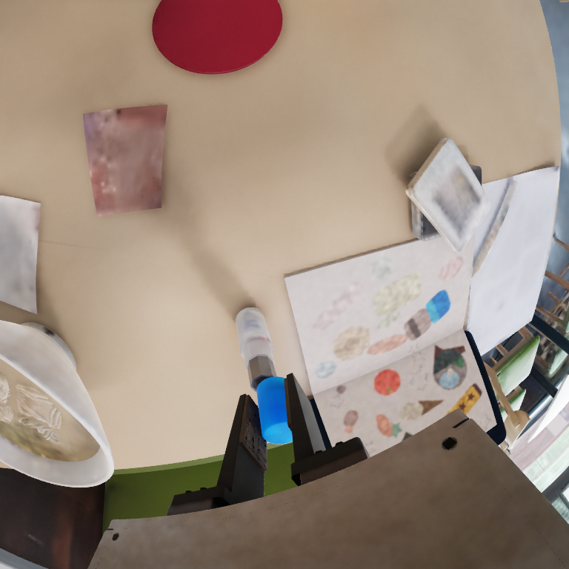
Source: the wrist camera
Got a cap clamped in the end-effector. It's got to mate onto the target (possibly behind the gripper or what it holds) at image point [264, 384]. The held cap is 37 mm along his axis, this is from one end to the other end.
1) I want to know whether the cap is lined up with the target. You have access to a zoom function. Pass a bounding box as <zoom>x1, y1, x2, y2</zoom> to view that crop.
<zoom>220, 340, 320, 440</zoom>
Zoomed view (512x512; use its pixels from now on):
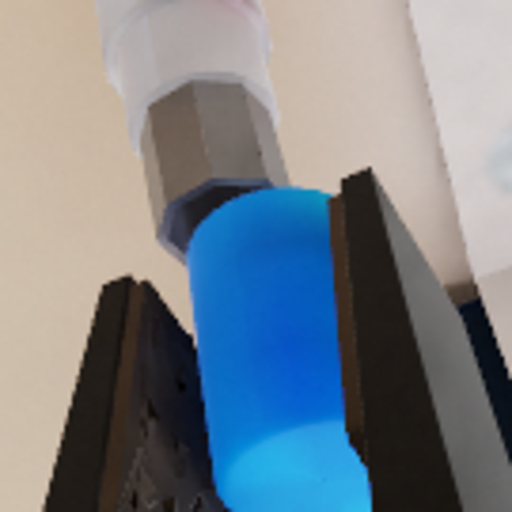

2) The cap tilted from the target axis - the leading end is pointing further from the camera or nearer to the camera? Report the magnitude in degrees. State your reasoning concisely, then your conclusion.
If it were straight, the cap would be seen about 49° from end-on
It's seen about 46° from end-on
Its rear end leans 49 - 46 = 3° nearer to the camera, so its leading end points further from the camera
Final answer: further, 3 degrees

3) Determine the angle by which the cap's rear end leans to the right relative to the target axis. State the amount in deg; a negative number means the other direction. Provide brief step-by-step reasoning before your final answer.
Leading end at (278, 252)
30 mm back along its center line: (314, 431)
If it were straight, that would be at (329, 436)
The difference has a component of 13.8 px to the left
At about 8.7 px/mm, that's 13.8 / 8.7 = 1.6 mm
Its rear end leans asin(1.6 / 30) = 3° that way, so its leading end points to the right
Final answer: -3

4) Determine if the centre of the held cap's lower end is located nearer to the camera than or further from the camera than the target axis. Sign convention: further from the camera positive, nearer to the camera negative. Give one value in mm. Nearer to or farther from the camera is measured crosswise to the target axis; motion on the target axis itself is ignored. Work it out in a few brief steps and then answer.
Leading end at (278, 252), target at (227, 225)
Gap along the axis ≈ 5.0 mm
Pushed straight on, it lands at (271, 225)
Its miss has a component of 9.6 px further from the camera
Scale that way ≈ 5.01 px/mm
Offset = 9.6 / 5.01 = 1.9 mm
Final answer: 1.9

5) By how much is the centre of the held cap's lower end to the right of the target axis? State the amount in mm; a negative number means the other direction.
5.7

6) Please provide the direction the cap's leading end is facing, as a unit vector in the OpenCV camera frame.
[-0.16, -0.41, 0.90]

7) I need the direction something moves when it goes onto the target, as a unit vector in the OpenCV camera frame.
[-0.22, -0.45, 0.87]

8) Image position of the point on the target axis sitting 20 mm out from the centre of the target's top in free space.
(254, 341)

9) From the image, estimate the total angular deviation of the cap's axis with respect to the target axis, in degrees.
4 degrees
